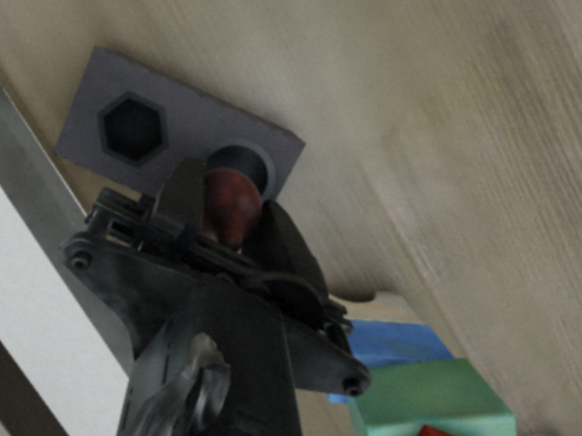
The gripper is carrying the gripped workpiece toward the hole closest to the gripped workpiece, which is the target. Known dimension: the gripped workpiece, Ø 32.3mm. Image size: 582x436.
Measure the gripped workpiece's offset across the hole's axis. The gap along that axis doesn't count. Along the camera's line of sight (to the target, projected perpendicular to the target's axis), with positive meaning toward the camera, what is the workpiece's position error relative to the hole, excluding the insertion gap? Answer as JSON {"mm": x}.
{"mm": -1.3}
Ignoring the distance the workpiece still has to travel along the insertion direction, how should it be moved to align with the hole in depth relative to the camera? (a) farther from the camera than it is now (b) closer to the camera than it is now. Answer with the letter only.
b
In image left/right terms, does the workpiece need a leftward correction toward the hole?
No
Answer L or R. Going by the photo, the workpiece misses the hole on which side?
L
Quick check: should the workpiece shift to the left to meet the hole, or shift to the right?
It should shift to the right.
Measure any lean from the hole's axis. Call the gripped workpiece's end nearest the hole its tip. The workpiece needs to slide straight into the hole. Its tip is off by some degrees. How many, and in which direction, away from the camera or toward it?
8 degrees, toward the camera.
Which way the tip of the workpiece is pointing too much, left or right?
It points too much to the left.
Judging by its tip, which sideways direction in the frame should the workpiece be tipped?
Right
